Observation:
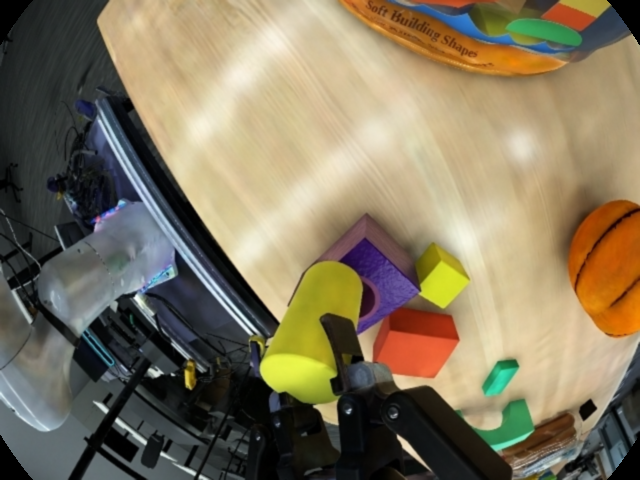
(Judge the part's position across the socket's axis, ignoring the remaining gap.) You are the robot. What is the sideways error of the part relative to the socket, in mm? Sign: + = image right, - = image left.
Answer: -13.2 mm
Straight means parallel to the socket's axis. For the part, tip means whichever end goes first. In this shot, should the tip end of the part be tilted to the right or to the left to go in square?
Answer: It should be tilted to the left.
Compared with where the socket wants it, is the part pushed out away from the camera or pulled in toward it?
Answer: Pulled in
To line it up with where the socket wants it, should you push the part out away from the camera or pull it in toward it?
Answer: Push out
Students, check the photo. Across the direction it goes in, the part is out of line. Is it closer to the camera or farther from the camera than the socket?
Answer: Closer
